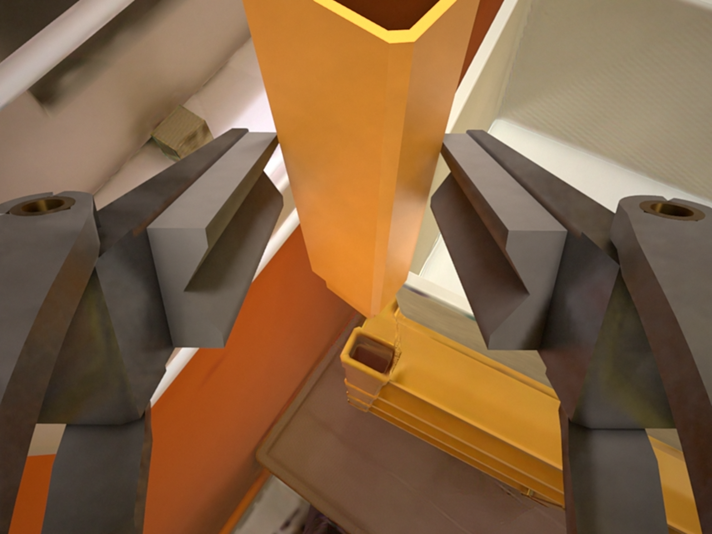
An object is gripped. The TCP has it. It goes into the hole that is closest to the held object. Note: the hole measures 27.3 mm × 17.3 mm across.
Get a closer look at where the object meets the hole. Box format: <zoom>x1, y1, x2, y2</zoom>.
<zoom>230, 150, 490, 410</zoom>
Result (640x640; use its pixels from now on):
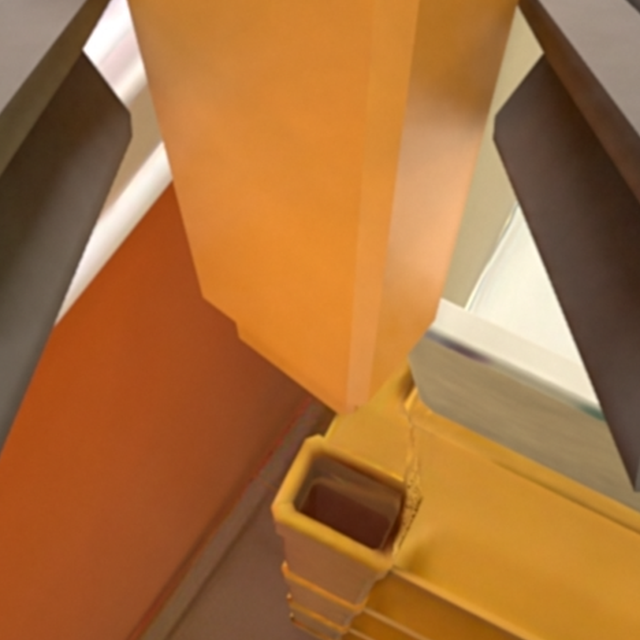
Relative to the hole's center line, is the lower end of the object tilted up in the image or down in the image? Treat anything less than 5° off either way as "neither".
neither
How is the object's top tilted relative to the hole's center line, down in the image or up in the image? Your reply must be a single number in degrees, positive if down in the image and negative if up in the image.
-3
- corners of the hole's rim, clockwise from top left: (317, 452), (406, 496), (379, 554), (288, 508)
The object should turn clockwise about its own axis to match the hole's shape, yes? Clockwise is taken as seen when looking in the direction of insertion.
no
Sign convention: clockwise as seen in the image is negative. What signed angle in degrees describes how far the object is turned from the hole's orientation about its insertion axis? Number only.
-12
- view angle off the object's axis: 20°
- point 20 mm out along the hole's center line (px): (351, 490)
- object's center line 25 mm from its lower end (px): (316, 285)
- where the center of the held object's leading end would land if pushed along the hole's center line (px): (310, 468)
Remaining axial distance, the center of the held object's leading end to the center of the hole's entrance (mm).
Can't tell exactly from nearly end-on: roughly 103 to 135 mm. A side view would help.
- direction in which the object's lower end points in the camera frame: [0.01, 0.39, 0.92]
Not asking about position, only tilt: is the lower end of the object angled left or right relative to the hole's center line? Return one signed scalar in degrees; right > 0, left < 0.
+1
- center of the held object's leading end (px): (317, 341)
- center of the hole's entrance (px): (347, 502)
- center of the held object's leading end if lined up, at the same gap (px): (376, 393)
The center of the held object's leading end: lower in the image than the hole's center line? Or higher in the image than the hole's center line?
higher
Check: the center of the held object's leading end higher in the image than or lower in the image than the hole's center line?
higher
